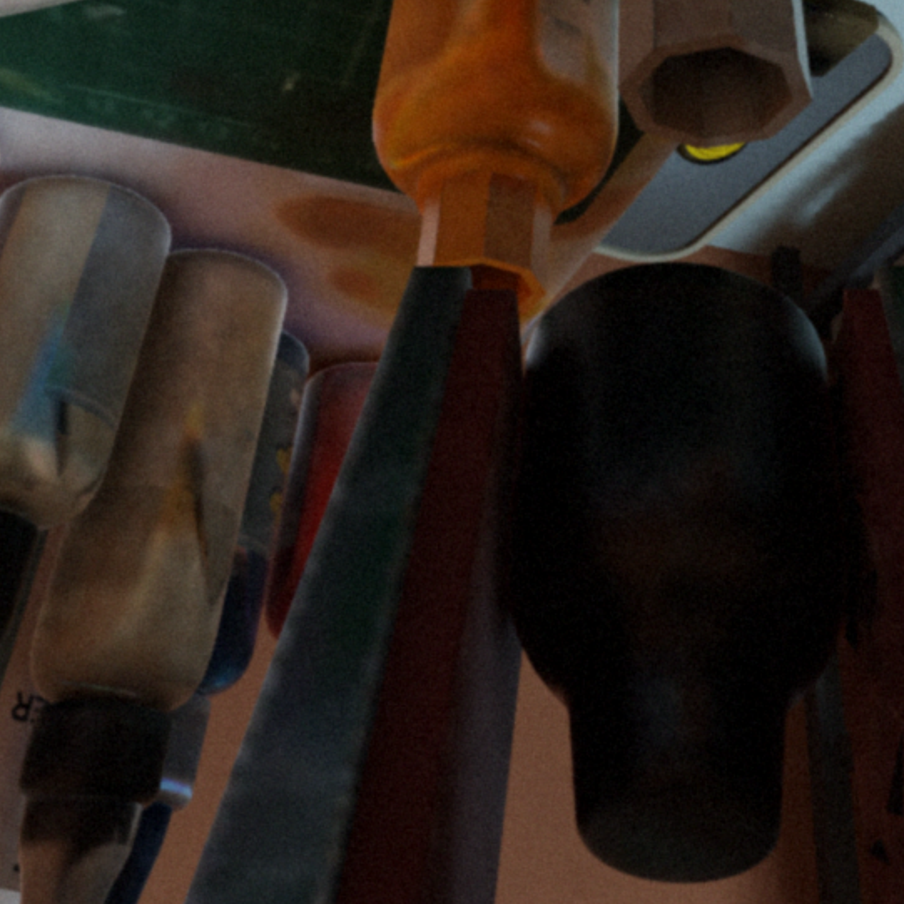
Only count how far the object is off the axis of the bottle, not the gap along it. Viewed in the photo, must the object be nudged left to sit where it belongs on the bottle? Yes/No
No
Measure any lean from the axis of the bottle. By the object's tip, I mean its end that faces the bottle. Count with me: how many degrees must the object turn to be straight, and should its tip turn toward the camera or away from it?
15.4 degrees, toward the camera.
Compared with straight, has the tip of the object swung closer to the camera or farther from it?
farther
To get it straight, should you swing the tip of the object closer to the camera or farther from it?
closer
